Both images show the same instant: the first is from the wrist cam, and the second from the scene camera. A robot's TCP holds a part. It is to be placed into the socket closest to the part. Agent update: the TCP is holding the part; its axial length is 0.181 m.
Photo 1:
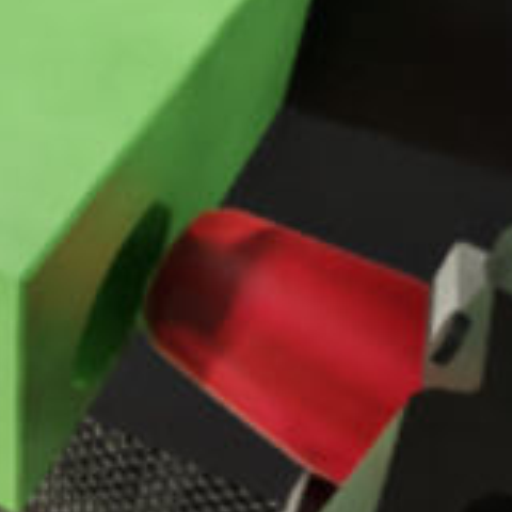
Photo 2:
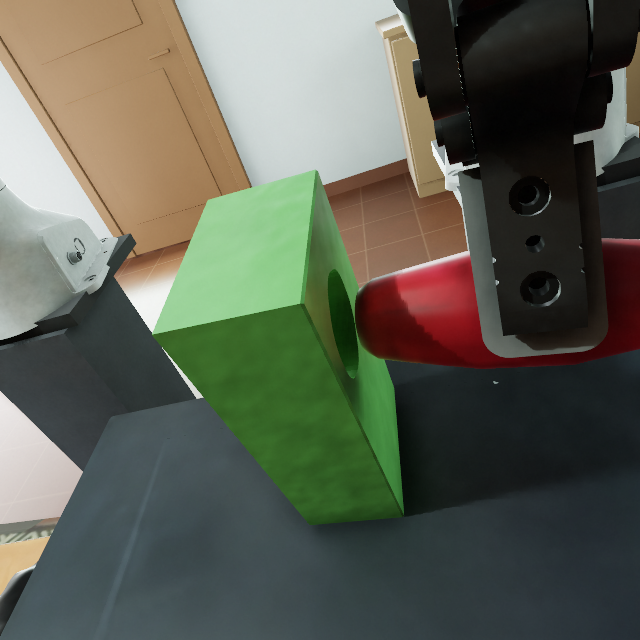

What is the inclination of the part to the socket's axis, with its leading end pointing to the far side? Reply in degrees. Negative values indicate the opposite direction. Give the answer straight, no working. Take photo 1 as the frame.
-6
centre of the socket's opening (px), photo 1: (124, 292)
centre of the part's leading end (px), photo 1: (162, 259)
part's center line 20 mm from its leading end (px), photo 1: (295, 337)
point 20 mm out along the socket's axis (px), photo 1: (263, 356)
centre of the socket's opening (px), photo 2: (344, 323)
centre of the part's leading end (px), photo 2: (359, 320)
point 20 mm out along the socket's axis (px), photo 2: (423, 307)
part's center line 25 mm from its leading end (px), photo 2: (456, 310)
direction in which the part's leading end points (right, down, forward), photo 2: [-0.92, 0.09, 0.37]
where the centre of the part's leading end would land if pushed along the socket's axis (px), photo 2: (349, 322)
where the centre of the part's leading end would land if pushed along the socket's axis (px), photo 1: (143, 250)
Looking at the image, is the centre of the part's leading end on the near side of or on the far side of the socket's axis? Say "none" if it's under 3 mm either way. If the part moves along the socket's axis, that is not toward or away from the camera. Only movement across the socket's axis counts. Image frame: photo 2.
far side
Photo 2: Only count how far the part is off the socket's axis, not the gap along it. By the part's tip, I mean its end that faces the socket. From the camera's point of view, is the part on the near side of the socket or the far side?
The far side.
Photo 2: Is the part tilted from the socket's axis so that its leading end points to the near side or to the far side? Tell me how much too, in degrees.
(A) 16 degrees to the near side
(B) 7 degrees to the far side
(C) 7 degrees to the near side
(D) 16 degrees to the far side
B
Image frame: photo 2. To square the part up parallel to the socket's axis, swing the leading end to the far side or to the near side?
near side
